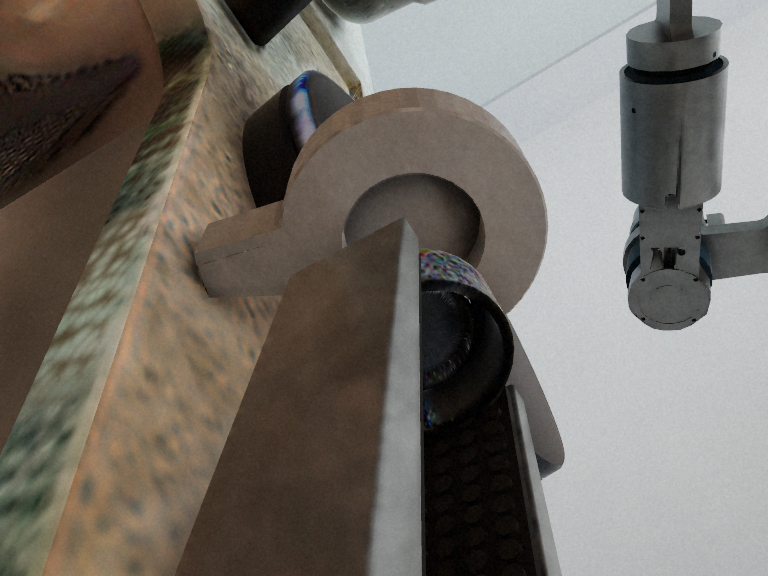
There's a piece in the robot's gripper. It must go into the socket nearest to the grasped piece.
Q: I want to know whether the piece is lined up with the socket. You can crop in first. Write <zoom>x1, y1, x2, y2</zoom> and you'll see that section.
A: <zoom>180, 110, 560, 490</zoom>
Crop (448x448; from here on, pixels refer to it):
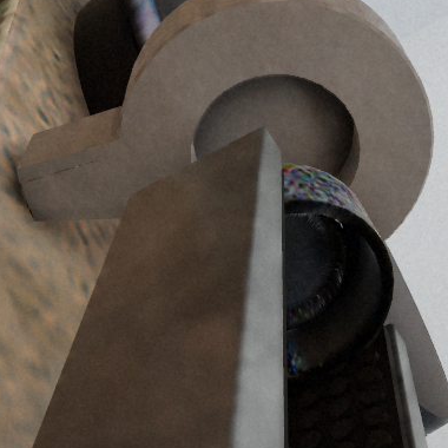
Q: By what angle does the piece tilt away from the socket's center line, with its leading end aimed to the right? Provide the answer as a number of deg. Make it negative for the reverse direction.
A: -7
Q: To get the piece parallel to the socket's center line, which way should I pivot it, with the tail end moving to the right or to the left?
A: Left
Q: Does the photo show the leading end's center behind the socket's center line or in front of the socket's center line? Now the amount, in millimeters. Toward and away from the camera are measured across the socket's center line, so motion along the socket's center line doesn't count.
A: Behind, 2 mm
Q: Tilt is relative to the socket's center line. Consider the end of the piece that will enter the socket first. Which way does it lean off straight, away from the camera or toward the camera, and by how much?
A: Away from the camera, 3°
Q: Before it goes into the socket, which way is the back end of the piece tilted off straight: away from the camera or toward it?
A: The back end is tilted 3° toward the camera.
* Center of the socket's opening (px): (275, 155)
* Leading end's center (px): (275, 250)
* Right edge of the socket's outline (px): (361, 145)
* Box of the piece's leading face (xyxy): [179, 160, 368, 332]
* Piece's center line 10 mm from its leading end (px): (287, 284)
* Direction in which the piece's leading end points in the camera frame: [-0.13, -0.43, 0.89]
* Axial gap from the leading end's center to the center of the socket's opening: 29 mm
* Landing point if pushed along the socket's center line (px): (266, 164)
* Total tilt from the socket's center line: 8°
